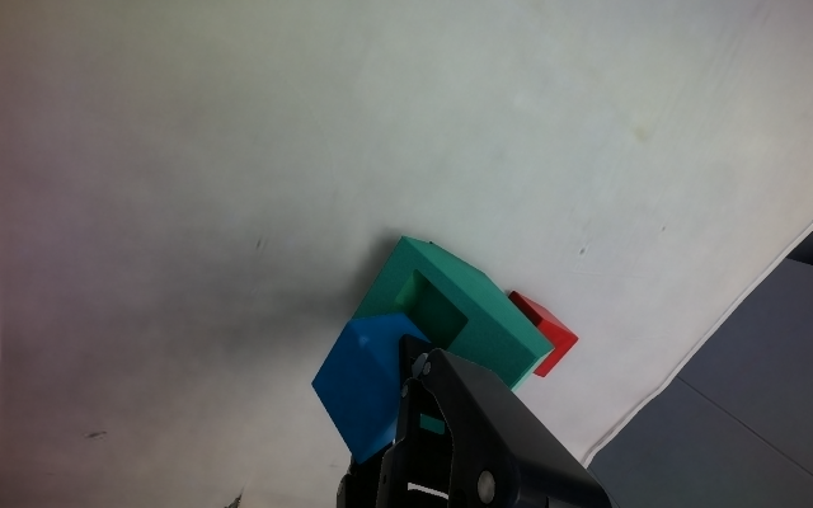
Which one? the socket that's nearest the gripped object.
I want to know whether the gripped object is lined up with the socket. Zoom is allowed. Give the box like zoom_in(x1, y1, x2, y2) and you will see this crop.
zoom_in(300, 158, 650, 508)
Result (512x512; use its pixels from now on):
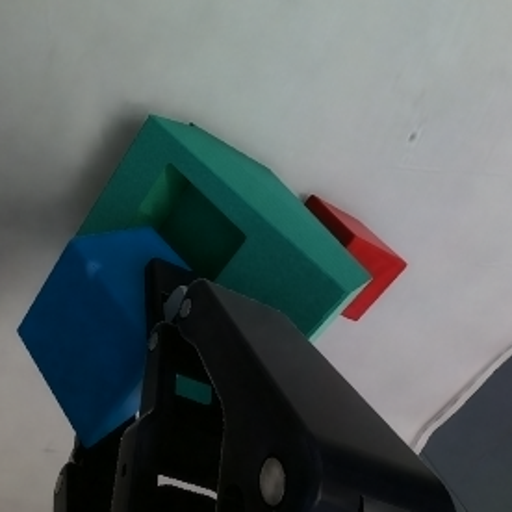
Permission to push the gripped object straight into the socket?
Not yet. Tilt the gripped object's rear end 3° up in the image, pivoting on its leading end. Move the gripped object 25.9 mm up in the image and 12.9 mm closer to the camera. Then guide it straight in.
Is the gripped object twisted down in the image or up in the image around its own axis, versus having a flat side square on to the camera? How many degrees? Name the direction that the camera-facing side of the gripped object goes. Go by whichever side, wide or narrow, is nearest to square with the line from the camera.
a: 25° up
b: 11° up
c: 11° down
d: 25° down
a
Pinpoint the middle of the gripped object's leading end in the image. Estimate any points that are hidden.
x=158, y=304
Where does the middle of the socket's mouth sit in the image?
x=174, y=239
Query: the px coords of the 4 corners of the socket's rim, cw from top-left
x=169, y=161, x=247, y=237, x=180, y=324, x=116, y=241
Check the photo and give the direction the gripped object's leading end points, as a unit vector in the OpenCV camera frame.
[0.58, 0.08, 0.81]
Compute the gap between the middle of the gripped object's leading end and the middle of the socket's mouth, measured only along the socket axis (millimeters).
4.2
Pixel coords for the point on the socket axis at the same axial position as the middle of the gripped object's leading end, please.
x=169, y=240
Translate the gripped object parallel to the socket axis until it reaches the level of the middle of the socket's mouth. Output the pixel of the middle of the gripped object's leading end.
x=164, y=303
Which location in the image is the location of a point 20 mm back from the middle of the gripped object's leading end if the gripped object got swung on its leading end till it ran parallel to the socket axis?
x=128, y=314
